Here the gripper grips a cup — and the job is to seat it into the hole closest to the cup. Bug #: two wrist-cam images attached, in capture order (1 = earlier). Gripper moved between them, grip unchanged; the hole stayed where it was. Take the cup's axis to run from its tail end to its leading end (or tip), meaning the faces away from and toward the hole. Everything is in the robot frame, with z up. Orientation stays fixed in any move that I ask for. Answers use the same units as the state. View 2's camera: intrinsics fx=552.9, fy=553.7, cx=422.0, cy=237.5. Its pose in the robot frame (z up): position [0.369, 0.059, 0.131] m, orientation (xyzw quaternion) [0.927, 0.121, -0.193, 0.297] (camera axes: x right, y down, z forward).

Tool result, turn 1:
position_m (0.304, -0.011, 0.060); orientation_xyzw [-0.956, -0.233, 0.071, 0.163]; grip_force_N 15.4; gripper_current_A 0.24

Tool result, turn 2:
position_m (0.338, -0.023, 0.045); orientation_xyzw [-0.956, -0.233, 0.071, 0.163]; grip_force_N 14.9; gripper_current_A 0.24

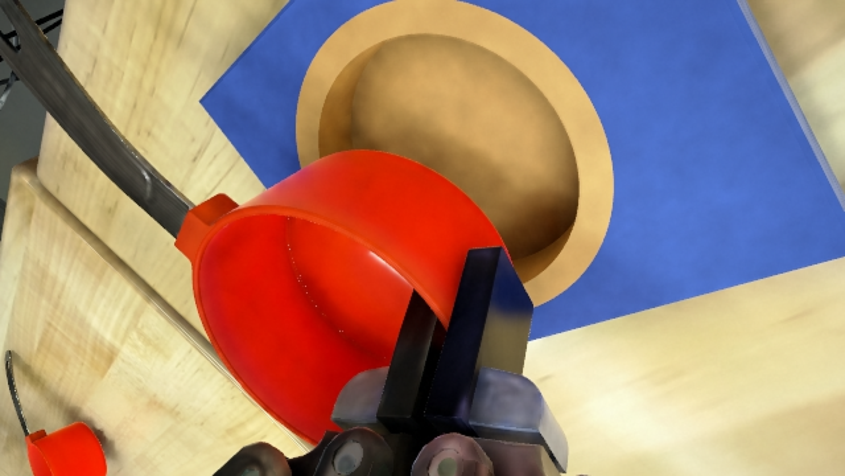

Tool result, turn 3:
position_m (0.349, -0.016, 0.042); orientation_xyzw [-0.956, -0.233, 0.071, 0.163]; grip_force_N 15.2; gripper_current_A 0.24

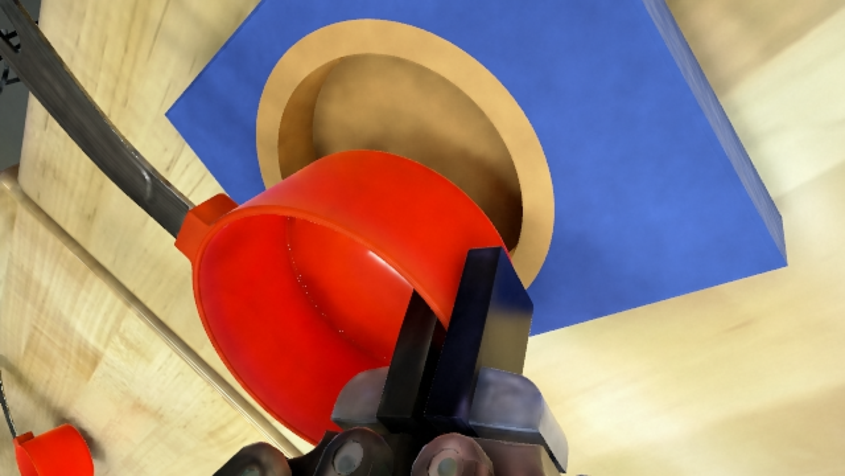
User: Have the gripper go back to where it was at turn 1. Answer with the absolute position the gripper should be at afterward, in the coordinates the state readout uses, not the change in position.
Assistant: (0.304, -0.011, 0.060)
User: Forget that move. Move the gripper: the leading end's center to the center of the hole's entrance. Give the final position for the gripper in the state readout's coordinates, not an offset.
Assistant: (0.342, 0.001, 0.034)
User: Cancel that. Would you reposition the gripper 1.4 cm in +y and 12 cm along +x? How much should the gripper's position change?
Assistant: (0.120, 0.014, 0.000)
